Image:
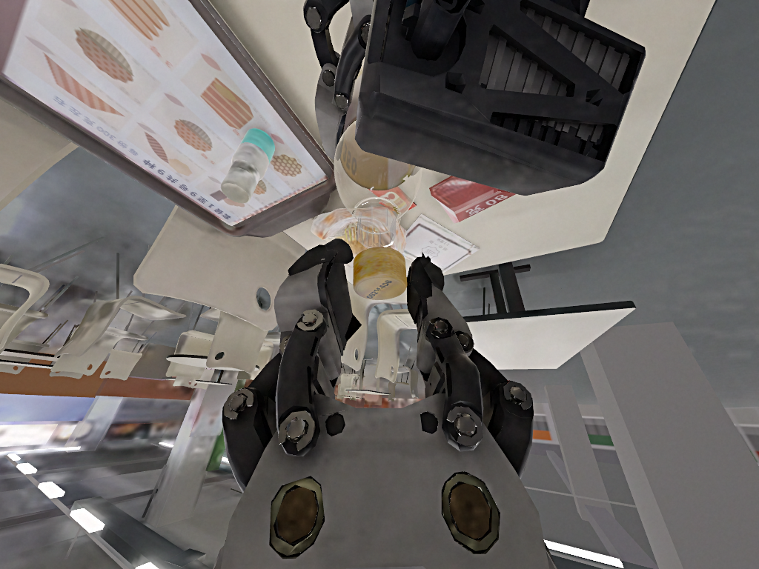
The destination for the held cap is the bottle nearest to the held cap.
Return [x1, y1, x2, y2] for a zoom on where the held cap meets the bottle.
[320, 180, 440, 300]
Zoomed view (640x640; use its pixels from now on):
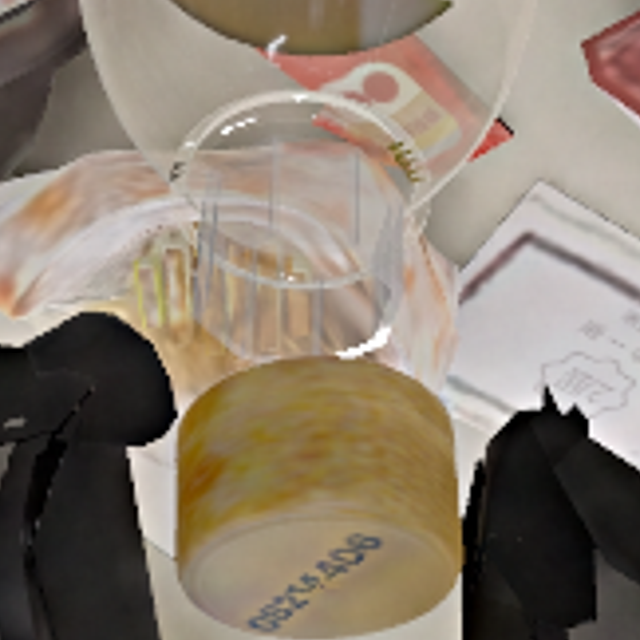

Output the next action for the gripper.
Swing the held cap's rear end 3° left, pivoting on its leading end. Move the held cap 2.6 mm left and 2.9 mm to the near side. Then slide it straight on.

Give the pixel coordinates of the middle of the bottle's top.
(296, 304)

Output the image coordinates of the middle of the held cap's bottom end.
(315, 441)

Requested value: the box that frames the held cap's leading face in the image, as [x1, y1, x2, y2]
[176, 353, 453, 513]

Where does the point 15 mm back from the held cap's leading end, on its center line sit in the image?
(319, 565)

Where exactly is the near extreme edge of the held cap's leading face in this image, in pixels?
(320, 352)

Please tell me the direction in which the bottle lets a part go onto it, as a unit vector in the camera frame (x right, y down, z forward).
[0.03, -0.87, 0.48]

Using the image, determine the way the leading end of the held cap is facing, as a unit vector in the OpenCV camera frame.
[-0.03, -0.87, 0.49]

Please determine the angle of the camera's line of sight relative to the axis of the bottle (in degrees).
49°

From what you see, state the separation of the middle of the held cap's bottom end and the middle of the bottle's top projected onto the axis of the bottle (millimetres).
16.0 mm

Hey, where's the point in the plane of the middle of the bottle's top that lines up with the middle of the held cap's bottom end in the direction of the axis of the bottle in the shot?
(319, 322)

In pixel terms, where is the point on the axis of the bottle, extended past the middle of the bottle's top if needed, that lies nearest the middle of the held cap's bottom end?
(290, 424)

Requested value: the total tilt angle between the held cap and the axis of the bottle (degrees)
4°

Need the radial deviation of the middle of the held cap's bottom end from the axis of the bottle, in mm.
3.9 mm
